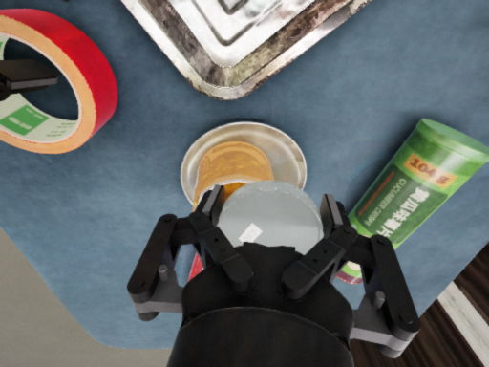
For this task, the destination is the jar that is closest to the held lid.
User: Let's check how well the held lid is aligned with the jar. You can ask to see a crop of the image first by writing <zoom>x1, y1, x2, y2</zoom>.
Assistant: <zoom>170, 100, 400, 330</zoom>
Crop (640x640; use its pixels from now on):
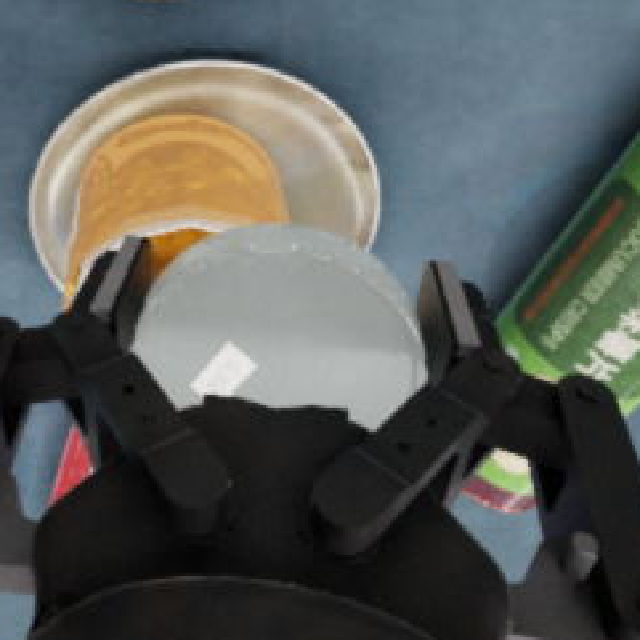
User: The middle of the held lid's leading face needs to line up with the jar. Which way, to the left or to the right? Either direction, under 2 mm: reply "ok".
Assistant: Left
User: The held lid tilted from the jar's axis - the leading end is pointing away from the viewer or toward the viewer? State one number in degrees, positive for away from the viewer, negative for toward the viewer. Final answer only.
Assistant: +15
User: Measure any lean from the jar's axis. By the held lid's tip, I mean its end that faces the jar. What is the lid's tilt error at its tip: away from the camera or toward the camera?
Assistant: The tip is off by 15° away from the camera.
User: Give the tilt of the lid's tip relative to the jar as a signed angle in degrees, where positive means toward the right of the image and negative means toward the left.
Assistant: +9°
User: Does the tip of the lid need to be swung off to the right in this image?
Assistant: No.
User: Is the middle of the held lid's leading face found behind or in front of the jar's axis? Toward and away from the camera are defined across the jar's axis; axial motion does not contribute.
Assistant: In front
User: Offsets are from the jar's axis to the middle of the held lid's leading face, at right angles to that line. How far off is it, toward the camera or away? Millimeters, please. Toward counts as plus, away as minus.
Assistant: +6 mm
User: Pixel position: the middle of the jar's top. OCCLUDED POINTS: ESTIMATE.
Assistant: (187, 316)
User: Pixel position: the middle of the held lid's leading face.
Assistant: (276, 352)
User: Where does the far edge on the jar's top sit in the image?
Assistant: (199, 391)
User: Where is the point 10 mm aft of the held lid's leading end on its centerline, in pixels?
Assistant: (275, 371)
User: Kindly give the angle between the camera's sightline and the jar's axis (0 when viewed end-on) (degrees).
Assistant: 45
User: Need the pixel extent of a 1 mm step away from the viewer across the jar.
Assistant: 2.1
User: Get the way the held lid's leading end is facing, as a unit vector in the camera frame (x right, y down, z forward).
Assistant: [0.12, -0.40, 0.91]
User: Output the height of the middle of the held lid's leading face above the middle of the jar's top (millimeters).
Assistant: 25
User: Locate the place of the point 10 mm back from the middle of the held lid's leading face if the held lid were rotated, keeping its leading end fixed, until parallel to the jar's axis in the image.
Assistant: (280, 378)
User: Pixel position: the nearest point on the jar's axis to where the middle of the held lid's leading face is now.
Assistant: (189, 374)
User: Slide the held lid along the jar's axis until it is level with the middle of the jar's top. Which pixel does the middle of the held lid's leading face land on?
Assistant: (265, 295)
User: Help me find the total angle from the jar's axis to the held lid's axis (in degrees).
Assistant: 17
